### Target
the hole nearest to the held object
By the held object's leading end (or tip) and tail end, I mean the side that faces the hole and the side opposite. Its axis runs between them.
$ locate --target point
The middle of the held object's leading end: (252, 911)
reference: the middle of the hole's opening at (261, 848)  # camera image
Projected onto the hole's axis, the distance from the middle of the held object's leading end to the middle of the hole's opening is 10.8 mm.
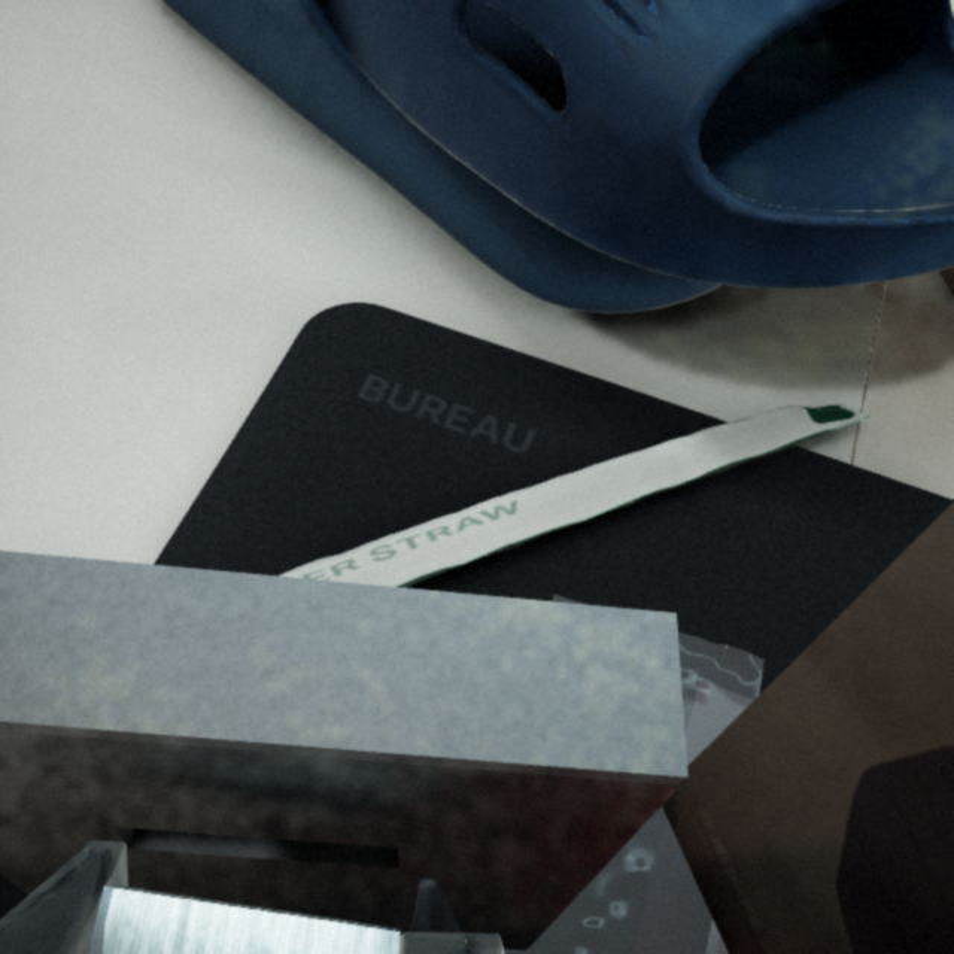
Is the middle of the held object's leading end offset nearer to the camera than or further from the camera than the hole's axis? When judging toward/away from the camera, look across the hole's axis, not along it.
nearer

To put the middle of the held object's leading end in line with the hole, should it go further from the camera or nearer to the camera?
further

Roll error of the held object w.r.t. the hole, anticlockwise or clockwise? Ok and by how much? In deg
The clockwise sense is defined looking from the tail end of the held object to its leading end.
17.3° clockwise

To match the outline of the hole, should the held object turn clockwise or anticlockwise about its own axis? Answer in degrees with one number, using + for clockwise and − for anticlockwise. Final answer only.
-17.3

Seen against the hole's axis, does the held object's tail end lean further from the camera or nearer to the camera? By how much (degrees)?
2.2° nearer
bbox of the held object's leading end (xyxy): [97, 882, 400, 937]
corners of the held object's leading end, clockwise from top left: (105, 882), (400, 926), (381, 937), (97, 895)
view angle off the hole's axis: 77.1°
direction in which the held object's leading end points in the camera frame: [0.05, -0.81, 0.59]
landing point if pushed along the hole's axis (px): (269, 803)
